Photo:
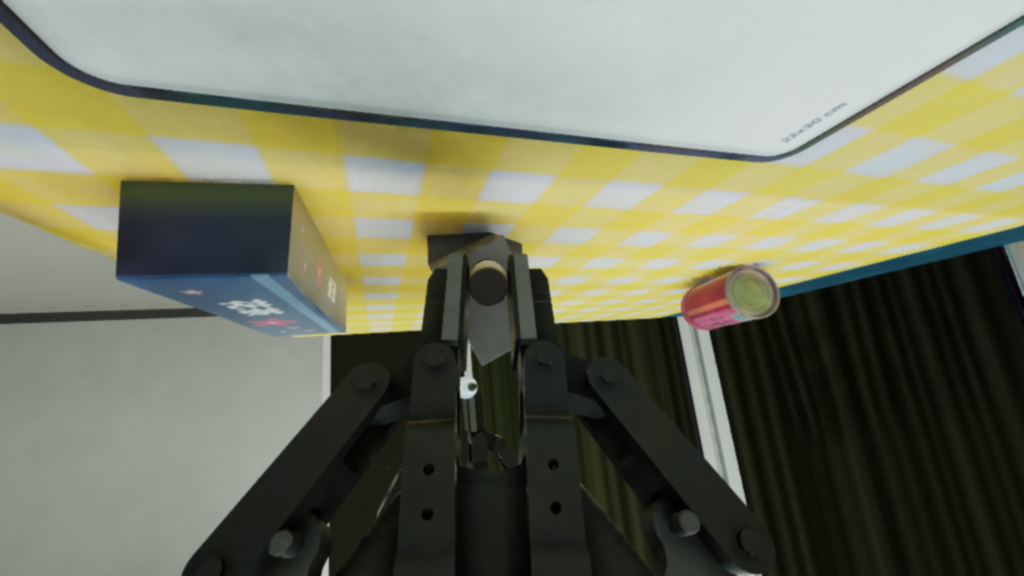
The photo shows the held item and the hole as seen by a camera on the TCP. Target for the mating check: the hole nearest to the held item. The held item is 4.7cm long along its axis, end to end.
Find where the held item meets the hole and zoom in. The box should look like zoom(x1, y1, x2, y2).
zoom(420, 220, 550, 350)
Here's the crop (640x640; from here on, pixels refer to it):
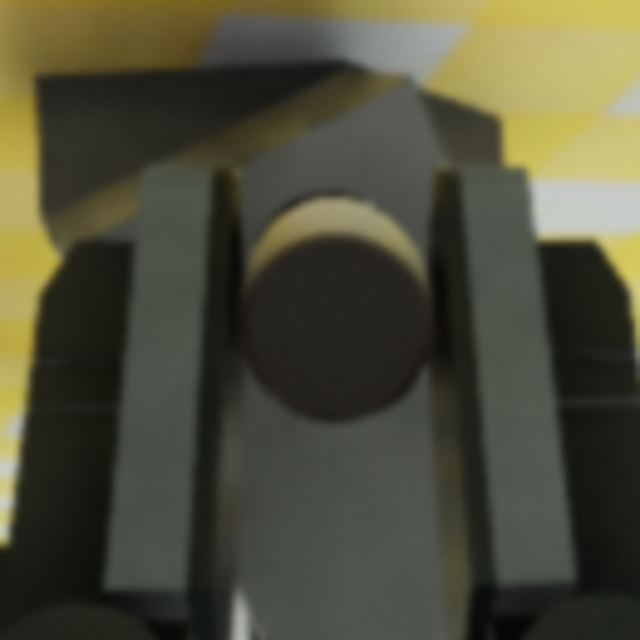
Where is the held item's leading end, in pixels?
(333, 280)
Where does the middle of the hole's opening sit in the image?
(330, 272)
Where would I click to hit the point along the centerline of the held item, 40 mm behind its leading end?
(335, 317)
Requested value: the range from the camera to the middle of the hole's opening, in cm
19.5 cm
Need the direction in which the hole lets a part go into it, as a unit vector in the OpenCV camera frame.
[-0.27, -0.15, 0.95]
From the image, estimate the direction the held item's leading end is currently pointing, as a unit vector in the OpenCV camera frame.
[-0.06, -0.09, 0.99]
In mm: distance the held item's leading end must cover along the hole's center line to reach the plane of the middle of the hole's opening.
Hard to tell from nearly end-on: roughly 13 to 34 mm. A look from the side would settle it.
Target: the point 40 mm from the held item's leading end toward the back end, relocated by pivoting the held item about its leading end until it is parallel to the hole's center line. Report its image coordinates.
(450, 347)
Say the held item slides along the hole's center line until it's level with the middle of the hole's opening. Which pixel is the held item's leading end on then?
(298, 260)
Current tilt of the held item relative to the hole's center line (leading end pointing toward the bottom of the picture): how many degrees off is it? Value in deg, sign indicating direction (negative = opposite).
+4
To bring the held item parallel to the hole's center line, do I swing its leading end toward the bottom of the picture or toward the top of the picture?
Up
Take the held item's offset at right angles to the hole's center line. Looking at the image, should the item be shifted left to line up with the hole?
No
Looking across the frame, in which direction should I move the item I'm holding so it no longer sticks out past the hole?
To the right.
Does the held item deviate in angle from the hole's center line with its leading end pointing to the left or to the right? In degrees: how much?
Right, 12°
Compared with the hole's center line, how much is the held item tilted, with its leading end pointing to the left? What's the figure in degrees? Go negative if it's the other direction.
-12
